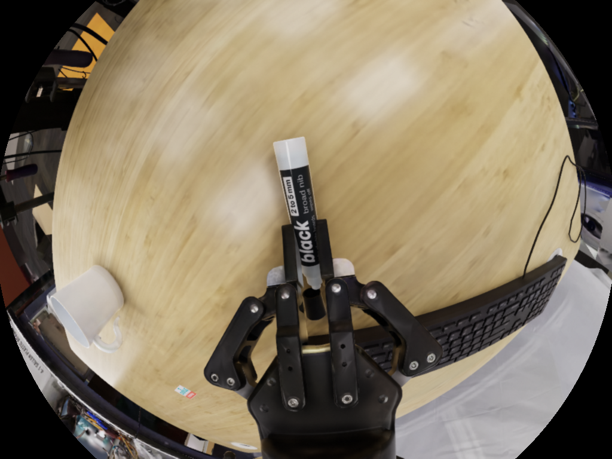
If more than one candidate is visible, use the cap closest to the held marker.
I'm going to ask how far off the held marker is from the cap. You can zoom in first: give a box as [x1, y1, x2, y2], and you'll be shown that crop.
[270, 240, 370, 340]
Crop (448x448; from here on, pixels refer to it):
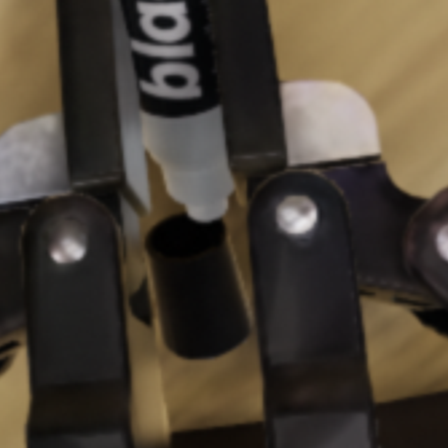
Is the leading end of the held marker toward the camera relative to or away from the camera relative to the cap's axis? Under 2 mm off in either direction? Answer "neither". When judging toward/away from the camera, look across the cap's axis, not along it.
toward
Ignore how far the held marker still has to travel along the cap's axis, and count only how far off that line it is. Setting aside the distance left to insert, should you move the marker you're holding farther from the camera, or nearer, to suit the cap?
Farther
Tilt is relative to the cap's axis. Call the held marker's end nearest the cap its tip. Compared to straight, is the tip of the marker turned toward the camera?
No
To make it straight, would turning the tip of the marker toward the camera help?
Yes
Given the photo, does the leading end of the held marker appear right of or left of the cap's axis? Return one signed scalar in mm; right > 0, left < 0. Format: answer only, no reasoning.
4.8
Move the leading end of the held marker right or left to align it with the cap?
left
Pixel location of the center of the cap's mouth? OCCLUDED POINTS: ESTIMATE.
(185, 235)
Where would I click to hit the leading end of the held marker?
(214, 240)
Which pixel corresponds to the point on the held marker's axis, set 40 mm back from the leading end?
(177, 45)
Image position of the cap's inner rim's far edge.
(181, 215)
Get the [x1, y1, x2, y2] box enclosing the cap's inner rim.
[150, 214, 220, 258]
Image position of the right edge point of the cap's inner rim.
(220, 228)
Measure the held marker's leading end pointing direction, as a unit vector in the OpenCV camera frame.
[0.17, 0.89, 0.42]
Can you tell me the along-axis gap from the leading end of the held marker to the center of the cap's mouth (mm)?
4.7 mm
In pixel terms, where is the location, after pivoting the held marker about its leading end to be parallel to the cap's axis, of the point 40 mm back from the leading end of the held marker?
(171, 36)
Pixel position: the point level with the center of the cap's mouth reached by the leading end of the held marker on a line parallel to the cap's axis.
(218, 261)
